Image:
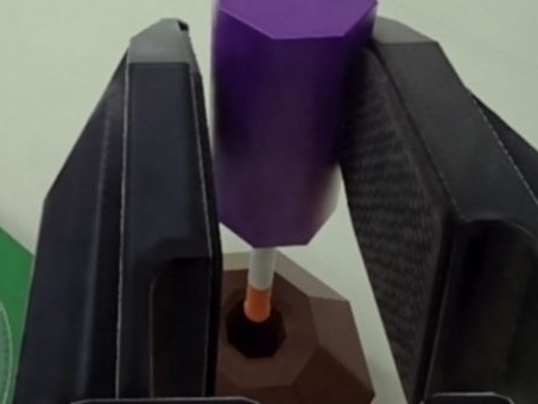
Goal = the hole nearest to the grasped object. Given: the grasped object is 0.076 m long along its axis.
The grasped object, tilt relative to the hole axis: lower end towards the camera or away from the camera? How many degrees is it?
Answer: 1 degree away

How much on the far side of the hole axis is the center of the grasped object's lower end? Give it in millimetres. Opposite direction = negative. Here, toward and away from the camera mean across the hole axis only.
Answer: -2

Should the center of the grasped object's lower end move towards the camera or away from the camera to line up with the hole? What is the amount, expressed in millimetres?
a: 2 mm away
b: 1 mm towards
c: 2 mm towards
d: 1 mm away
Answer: a
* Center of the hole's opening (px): (255, 323)
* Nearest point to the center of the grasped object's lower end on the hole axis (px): (258, 303)
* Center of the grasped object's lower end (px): (256, 314)
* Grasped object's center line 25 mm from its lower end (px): (265, 234)
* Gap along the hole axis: 7 mm
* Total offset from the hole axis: 2 mm
